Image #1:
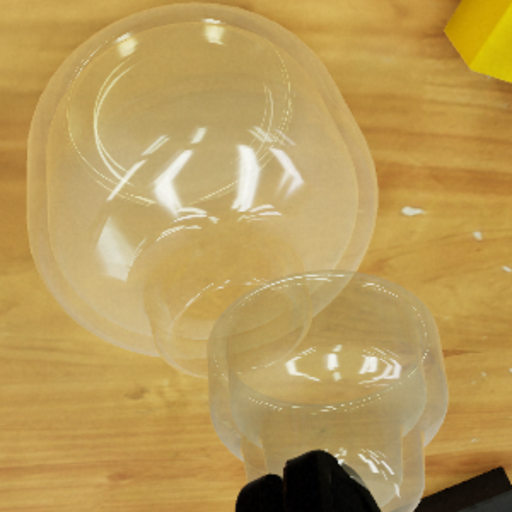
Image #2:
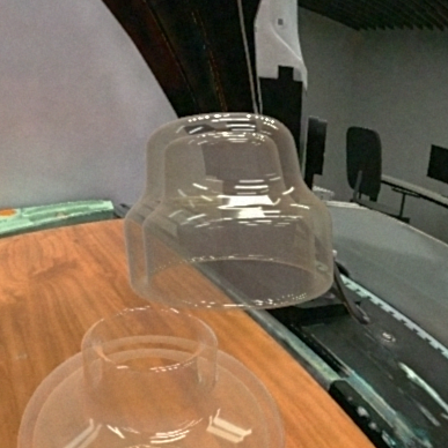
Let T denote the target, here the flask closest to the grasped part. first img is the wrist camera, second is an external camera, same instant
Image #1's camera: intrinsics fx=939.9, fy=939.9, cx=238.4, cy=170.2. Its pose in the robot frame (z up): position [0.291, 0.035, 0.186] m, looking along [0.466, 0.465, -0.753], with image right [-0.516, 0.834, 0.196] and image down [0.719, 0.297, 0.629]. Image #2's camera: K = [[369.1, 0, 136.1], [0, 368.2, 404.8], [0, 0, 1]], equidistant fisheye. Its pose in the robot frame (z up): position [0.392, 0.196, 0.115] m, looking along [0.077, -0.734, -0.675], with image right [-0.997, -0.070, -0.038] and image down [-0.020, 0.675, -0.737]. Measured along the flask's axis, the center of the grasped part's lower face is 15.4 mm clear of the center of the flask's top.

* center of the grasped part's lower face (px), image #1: [322, 344]
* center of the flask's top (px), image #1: [236, 332]
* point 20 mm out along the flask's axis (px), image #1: [258, 420]
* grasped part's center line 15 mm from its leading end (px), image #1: [329, 421]
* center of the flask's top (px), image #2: [149, 333]
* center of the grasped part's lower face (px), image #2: [231, 278]
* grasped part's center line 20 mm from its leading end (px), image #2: [223, 175]
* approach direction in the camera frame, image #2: [0.04, 0.74, 0.67]
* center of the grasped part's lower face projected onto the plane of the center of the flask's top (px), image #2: [224, 344]
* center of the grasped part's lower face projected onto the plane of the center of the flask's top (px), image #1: [299, 279]
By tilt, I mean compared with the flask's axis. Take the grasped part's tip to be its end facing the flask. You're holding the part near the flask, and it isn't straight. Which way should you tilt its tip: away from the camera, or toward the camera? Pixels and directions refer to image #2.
away
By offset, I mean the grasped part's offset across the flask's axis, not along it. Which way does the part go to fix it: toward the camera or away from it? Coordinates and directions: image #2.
Away from the camera, 2.7 mm.
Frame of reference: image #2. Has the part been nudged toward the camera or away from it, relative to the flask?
Toward it
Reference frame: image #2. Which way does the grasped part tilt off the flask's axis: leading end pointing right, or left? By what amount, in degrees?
7° right
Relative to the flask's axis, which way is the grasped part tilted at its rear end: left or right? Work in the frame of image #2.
left
